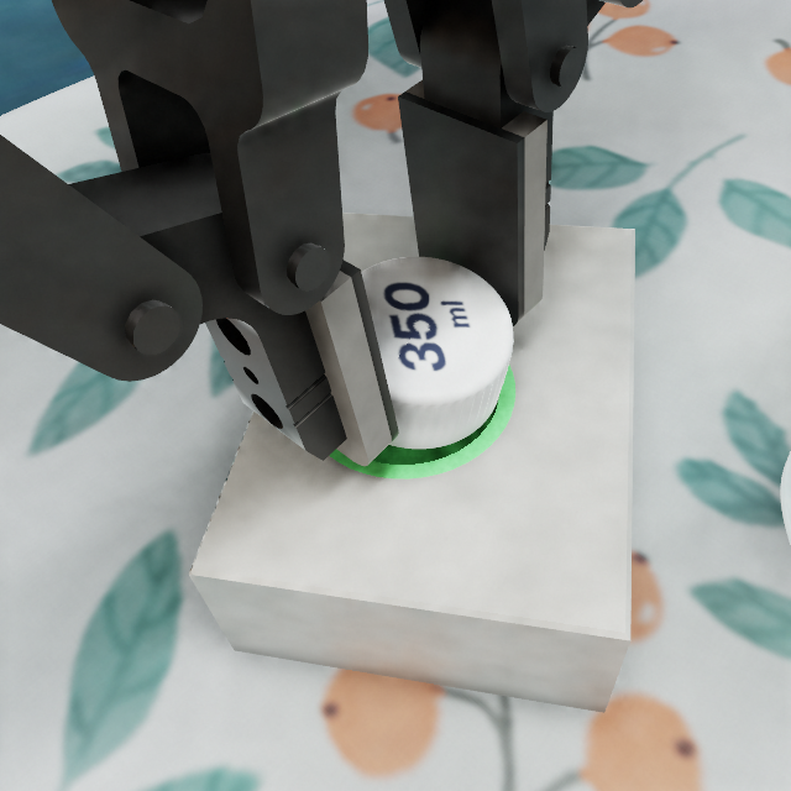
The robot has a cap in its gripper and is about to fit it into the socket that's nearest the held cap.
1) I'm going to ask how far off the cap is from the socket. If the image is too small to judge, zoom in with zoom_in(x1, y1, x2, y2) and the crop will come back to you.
zoom_in(300, 200, 620, 520)
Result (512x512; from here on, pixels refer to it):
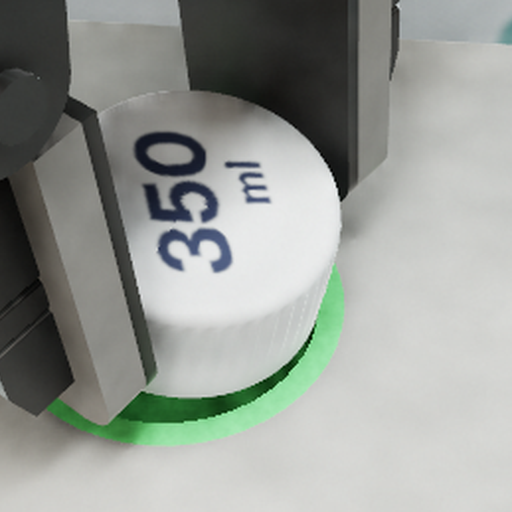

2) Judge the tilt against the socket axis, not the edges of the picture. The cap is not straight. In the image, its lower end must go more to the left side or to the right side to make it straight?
right

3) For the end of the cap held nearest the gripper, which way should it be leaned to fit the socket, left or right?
left

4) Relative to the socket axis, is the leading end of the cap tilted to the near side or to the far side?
Far side

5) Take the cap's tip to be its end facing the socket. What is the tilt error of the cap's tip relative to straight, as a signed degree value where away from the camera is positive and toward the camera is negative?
+8°

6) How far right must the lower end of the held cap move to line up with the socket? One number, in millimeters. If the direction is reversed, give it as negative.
-2

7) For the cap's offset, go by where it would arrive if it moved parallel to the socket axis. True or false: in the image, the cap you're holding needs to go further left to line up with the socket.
True

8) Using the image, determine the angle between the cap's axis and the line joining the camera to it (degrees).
35°

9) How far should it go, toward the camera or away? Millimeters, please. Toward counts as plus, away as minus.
-1 mm

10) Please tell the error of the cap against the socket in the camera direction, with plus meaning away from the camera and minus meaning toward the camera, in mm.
-1 mm

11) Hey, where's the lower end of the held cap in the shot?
(183, 278)

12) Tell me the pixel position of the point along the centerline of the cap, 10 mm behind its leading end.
(190, 222)

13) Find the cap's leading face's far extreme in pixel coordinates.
(174, 171)

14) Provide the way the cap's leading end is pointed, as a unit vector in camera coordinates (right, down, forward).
[-0.06, 0.54, 0.84]

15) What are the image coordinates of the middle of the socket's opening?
(171, 302)

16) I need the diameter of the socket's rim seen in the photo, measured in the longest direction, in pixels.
294 px

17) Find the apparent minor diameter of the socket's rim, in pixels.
223 px
